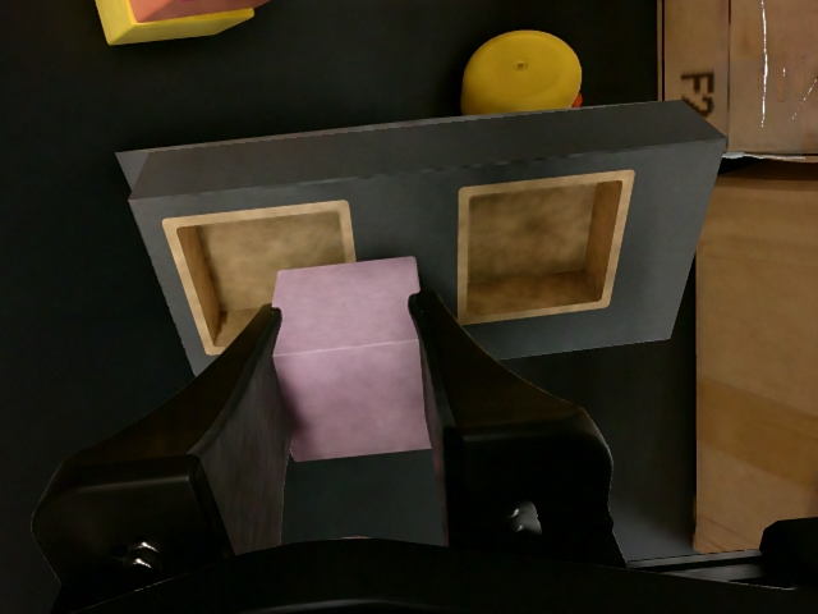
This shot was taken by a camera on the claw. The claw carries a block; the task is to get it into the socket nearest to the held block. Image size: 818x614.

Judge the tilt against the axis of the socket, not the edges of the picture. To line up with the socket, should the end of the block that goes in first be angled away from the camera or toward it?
toward
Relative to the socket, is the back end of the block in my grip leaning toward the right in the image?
No
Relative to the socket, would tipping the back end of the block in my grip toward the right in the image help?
Yes
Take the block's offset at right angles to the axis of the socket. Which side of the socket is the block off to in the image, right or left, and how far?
Right, 21.4 mm
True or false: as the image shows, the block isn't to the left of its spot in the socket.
True
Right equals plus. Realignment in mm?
-21.4 mm
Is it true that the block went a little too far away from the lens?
Yes
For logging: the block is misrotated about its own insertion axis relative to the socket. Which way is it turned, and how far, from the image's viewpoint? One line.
counterclockwise 2 degrees
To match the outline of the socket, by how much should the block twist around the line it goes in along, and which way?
Clockwise, 2°.
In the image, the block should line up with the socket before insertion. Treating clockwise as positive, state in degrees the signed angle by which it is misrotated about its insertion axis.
-2°
